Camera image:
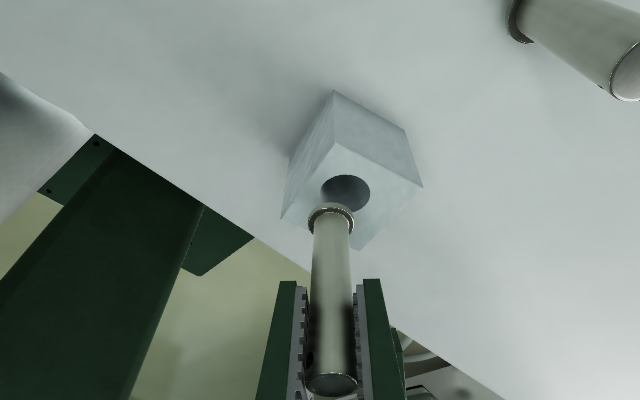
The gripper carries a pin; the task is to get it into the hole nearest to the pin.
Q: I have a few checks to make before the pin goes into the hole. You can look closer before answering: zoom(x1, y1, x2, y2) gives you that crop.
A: zoom(190, 80, 510, 400)
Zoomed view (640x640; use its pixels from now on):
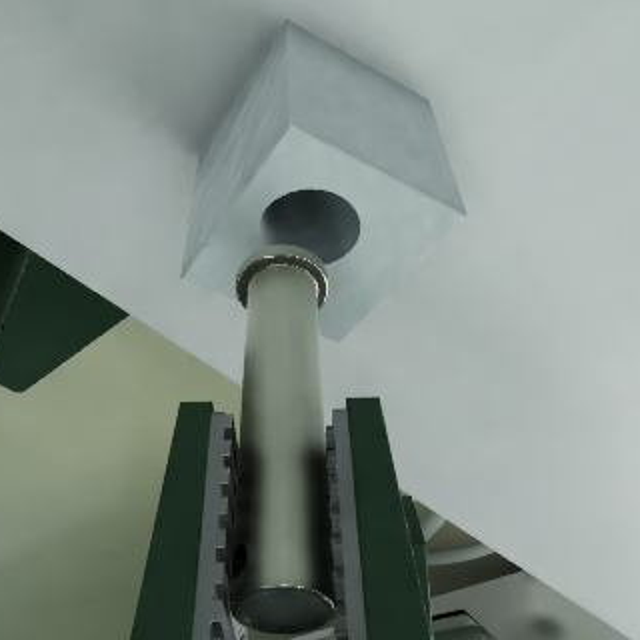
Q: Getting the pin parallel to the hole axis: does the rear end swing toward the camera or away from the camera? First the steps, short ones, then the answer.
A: If it were straight, the pin would be seen about 44° from end-on
It's seen about 41° from end-on
Its rear end leans 44 - 41 = 3° toward the camera, so its leading end points away from the camera
=> Away
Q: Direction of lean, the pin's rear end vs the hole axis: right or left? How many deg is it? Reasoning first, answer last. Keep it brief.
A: Leading end at [282, 279]
50 mm back along its center line: [282, 510]
If it were straight, that would be at [285, 520]
The difference has a component of 1.9 px left
At about 6.97 px/mm, that's 1.9 / 6.97 = 0.3 mm
Its rear end leans asin(0.3 / 50) = 0° that way
=> 0°
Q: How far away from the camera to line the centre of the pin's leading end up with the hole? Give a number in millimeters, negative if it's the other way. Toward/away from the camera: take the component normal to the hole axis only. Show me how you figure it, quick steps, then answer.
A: Leading end at [282, 279], hole at [309, 229]
Gap along the axis ≈ 12.5 mm
Pushed straight in, it lands at [281, 238]
Its miss has a component of 7.4 px away from the camera
Scale that way ≈ 3.59 px/mm
Offset = 7.4 / 3.59 = 2.1 mm
=> -2.1
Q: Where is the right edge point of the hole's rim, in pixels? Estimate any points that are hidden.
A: [360, 228]
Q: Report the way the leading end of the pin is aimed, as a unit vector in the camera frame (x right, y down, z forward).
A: [0.03, -0.61, 0.79]
